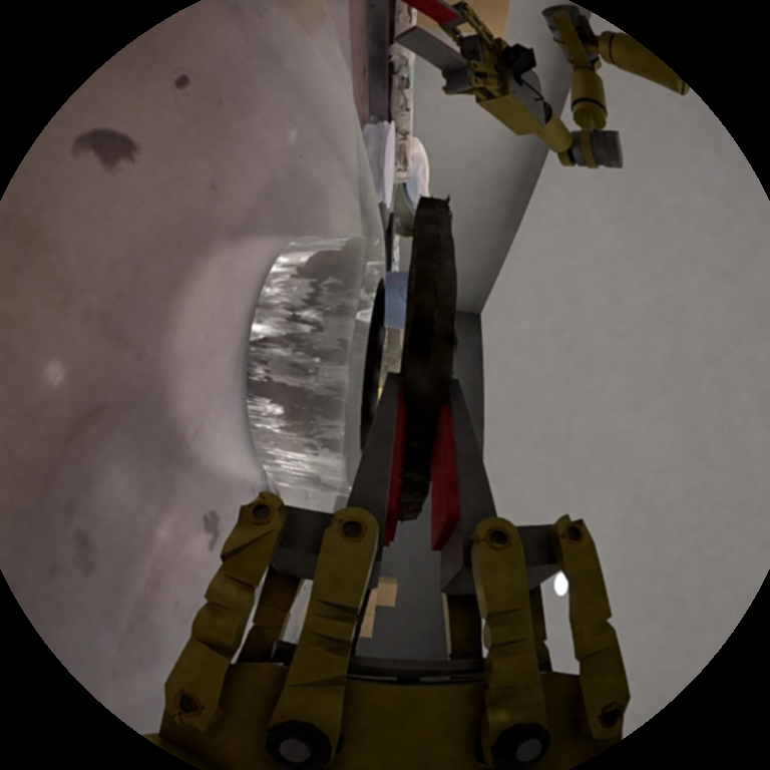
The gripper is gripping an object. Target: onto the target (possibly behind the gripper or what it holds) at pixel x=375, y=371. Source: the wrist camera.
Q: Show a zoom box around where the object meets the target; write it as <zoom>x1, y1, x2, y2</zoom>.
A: <zoom>190, 160, 610, 580</zoom>
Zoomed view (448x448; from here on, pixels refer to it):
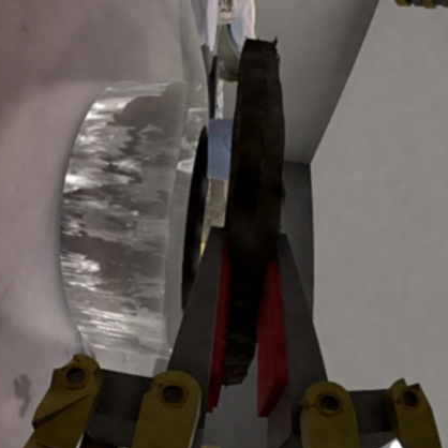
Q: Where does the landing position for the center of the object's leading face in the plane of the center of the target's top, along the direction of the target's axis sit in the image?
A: [196, 214]
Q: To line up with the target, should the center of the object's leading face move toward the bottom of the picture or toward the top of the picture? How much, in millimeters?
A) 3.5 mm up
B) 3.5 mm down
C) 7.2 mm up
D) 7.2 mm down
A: D
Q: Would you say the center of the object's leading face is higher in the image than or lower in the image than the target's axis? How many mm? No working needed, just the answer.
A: 7.2 mm higher
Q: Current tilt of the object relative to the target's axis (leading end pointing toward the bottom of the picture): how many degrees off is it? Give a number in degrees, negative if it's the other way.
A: 0
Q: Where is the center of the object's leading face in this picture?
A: [224, 216]
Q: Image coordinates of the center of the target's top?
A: [197, 225]
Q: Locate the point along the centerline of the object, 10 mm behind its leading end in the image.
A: [240, 218]
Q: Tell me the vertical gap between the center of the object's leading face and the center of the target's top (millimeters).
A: 17.4
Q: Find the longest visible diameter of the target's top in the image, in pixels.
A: 200
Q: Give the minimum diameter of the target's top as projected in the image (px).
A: 17
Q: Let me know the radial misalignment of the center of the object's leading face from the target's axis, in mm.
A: 21.6
